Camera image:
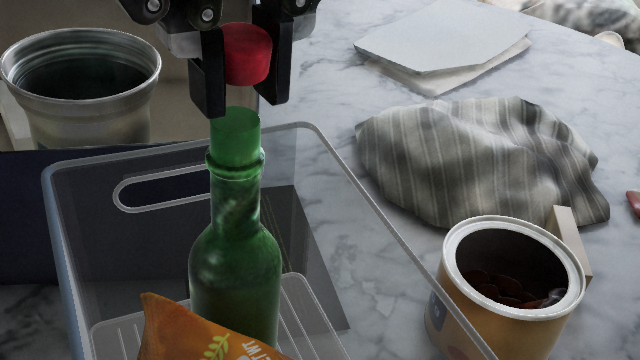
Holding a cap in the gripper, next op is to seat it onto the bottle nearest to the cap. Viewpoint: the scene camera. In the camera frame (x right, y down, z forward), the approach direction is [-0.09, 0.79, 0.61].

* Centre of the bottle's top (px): (235, 118)
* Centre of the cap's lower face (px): (239, 67)
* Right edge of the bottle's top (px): (260, 119)
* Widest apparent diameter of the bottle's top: 50 px
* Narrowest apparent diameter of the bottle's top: 27 px
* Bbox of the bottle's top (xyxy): [209, 105, 260, 132]
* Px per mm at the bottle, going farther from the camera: 1.3
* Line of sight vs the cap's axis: 52.9 deg
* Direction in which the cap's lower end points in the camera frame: [-0.16, 0.67, 0.72]
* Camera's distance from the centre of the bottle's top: 25.8 cm
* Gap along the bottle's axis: 22.2 mm
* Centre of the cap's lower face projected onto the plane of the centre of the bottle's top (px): (238, 114)

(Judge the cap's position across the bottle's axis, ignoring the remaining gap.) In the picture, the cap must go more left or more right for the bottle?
More left

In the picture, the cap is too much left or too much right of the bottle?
Too much right

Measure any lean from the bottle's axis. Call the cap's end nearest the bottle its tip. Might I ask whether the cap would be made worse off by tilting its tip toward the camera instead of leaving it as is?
No

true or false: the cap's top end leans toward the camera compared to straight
true

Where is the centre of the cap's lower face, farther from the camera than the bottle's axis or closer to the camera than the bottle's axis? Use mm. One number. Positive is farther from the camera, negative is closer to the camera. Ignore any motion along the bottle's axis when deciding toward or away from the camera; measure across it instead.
3.2

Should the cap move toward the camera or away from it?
toward

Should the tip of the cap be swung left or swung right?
It should be swung right.
